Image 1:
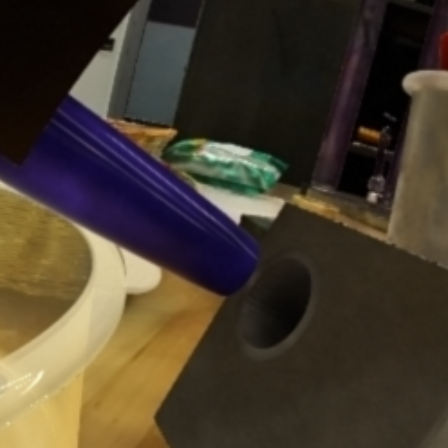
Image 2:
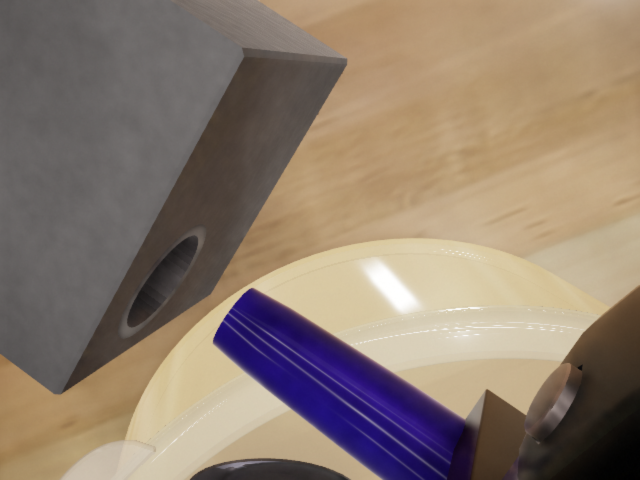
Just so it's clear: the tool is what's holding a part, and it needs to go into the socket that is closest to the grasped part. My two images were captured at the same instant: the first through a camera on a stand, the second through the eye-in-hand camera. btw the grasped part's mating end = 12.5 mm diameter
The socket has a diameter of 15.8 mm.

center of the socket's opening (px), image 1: [274, 302]
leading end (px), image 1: [234, 266]
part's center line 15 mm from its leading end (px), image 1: [150, 212]
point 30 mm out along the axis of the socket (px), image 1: [112, 212]
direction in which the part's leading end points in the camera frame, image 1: [0.66, 0.44, 0.61]
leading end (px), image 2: [233, 316]
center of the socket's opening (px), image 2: [163, 281]
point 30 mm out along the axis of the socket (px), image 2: [337, 405]
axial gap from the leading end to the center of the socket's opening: 11.5 mm
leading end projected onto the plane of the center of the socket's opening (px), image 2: [166, 268]
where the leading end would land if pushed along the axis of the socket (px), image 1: [290, 298]
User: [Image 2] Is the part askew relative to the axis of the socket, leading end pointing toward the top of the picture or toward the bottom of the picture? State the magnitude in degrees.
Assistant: 0 deg
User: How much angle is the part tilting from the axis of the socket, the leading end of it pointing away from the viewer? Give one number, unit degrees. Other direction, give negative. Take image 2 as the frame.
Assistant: 3
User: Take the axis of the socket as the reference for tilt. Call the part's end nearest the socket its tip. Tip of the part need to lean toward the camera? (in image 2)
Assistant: Yes
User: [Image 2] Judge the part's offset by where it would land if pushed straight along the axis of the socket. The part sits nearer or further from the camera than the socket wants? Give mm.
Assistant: Nearer, 3.2 mm.
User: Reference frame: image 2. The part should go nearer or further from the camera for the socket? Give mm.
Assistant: Further, 3.2 mm.
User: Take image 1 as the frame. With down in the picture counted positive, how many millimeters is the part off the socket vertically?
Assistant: -1.8 mm
